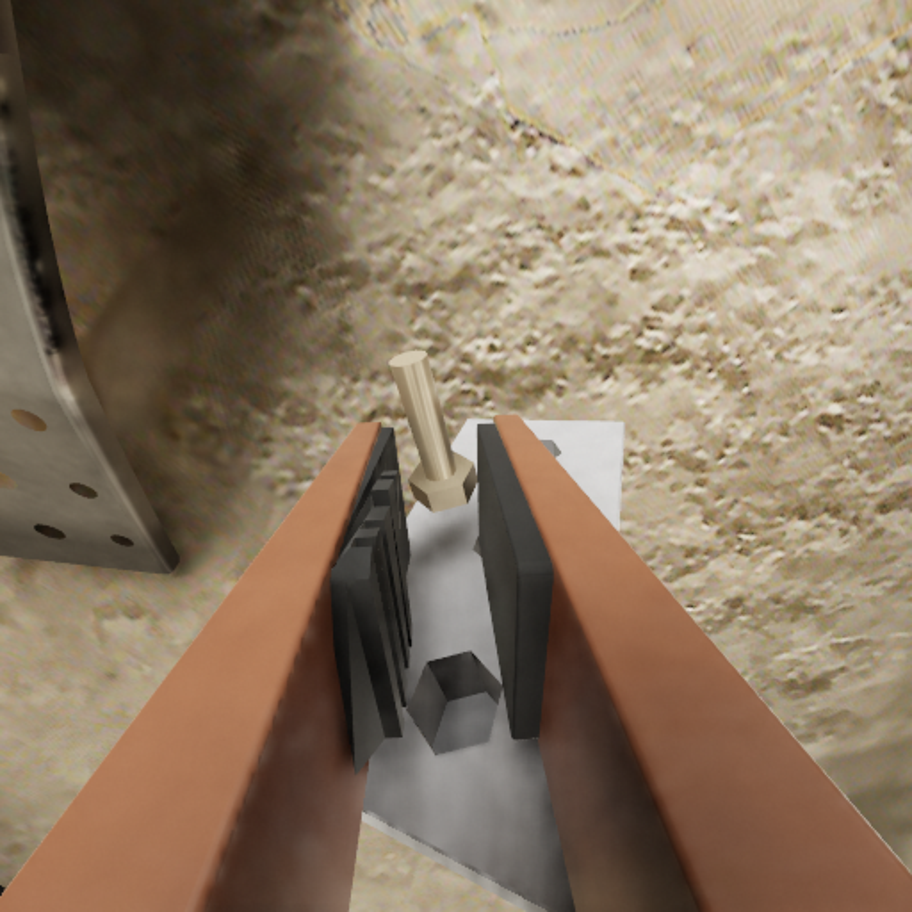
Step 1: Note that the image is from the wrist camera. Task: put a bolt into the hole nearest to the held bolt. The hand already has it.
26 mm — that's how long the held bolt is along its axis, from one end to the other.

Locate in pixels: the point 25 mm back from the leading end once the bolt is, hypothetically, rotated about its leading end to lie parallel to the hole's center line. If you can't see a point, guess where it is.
[408, 365]
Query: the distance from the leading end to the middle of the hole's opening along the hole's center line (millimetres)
15.9 mm
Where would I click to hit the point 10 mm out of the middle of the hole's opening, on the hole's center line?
[500, 506]
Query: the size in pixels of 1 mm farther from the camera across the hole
3.8
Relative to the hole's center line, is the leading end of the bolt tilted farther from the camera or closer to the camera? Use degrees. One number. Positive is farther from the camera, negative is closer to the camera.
-1
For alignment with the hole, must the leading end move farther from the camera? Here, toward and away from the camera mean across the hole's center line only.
No
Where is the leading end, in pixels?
[446, 489]
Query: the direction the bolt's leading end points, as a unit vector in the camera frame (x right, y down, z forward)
[0.21, 0.80, 0.56]
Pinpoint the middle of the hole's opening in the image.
[507, 540]
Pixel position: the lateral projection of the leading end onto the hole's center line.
[495, 483]
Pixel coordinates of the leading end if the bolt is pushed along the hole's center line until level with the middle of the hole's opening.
[463, 545]
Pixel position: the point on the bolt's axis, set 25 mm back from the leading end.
[409, 364]
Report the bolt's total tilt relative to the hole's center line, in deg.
1°
